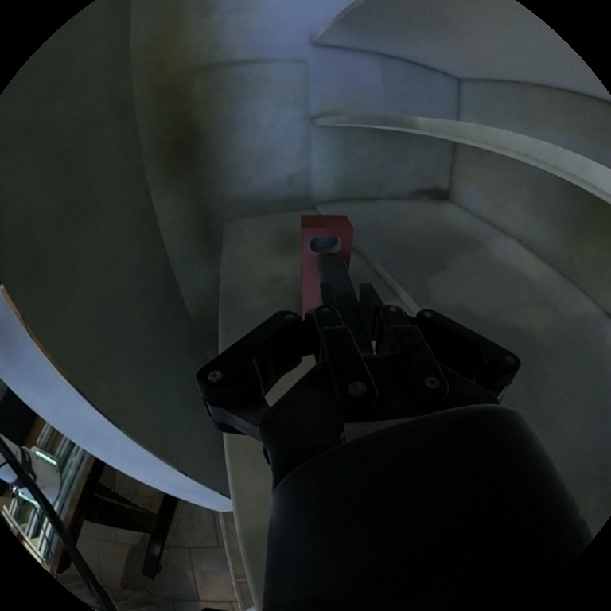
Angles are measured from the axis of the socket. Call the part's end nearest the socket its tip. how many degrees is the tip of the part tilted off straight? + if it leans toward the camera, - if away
+10°

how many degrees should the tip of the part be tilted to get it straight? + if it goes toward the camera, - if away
-10°

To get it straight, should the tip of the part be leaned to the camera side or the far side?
Lean it 10° to the far side.

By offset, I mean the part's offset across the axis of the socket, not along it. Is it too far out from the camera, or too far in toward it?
Too far out from the camera, 14 mm.

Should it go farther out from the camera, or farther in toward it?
Farther in toward the camera, 14 mm.

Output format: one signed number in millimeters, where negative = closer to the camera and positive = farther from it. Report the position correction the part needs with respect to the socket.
-14
